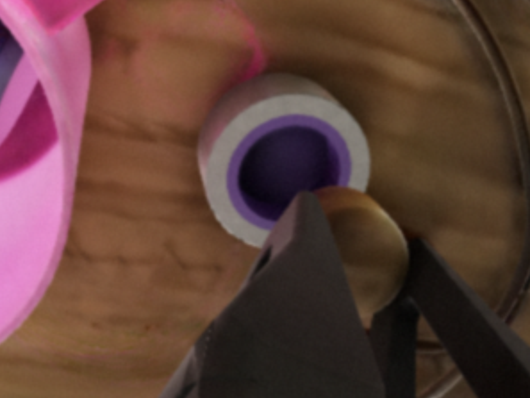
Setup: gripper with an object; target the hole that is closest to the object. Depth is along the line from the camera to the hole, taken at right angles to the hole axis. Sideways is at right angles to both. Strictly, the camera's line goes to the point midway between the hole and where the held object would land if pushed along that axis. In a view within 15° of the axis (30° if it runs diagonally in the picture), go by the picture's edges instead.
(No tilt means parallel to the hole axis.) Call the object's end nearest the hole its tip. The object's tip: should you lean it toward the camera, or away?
toward
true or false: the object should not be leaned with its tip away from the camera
true
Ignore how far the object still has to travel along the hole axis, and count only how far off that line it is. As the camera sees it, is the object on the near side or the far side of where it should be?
the near side
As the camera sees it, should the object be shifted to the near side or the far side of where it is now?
the far side
